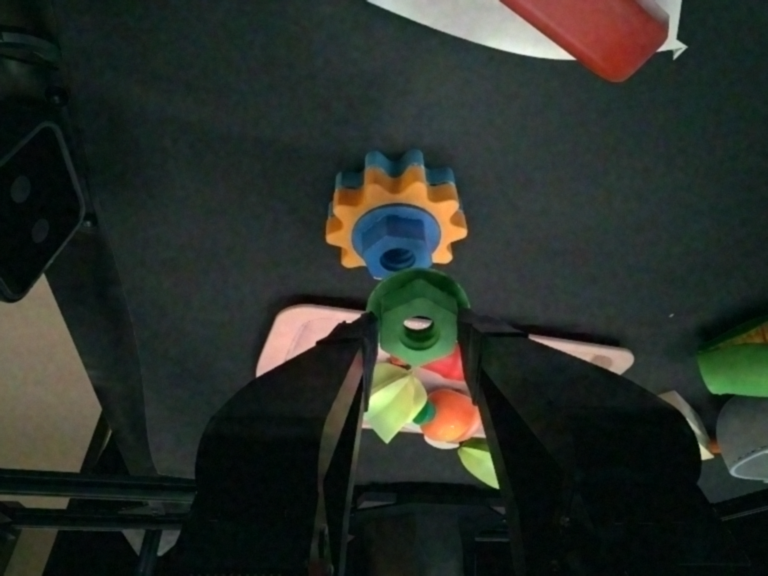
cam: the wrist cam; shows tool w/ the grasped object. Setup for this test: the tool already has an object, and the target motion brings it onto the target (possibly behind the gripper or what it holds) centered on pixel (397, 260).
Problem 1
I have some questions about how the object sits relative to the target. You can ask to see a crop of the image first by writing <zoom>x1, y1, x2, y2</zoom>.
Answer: <zoom>330, 190, 500, 360</zoom>
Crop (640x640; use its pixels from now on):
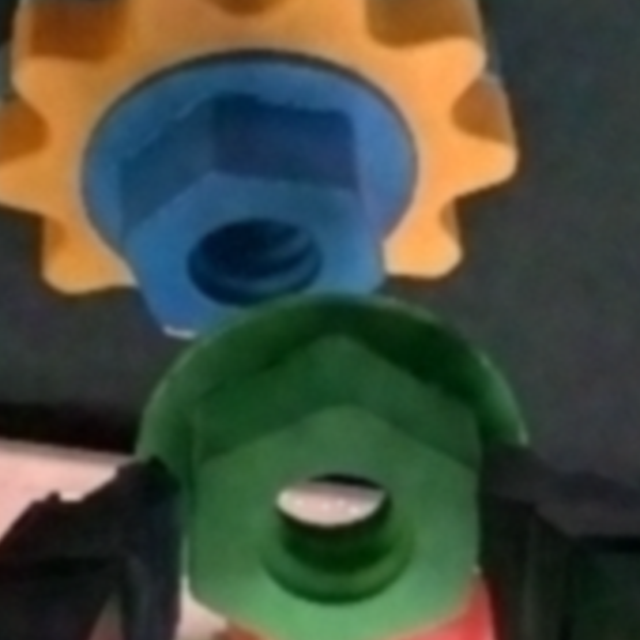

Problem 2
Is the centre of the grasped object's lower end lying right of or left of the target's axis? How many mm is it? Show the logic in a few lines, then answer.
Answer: Leading end at (329, 461), target at (254, 266)
Gap along the axis ≈ 23.9 mm
Pushed straight on, it lands at (312, 259)
Its miss has a component of 57.6 px right
Scale that way ≈ 10.28 px/mm
Offset = 57.6 / 10.28 = 5.6 mm
=> 5.6 mm right

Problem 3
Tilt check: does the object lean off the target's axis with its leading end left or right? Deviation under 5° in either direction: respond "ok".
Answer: ok

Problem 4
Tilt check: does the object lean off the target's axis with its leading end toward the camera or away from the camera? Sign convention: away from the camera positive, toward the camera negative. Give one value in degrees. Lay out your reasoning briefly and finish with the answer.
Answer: If it were straight, the object would be seen about 56° from end-on
It's seen about 32° from end-on
Its back end leans 56 - 32 = 24° toward the camera, so its leading end points away from the camera
=> 24

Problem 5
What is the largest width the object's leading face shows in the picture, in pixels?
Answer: 387

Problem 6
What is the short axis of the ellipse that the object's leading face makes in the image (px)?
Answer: 326

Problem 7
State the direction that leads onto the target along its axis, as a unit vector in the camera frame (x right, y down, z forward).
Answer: [-0.03, -0.79, 0.61]

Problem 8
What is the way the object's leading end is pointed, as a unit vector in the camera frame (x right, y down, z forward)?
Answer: [0.03, -0.49, 0.87]

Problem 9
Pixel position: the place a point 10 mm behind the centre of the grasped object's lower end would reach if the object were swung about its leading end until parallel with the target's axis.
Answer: (338, 557)
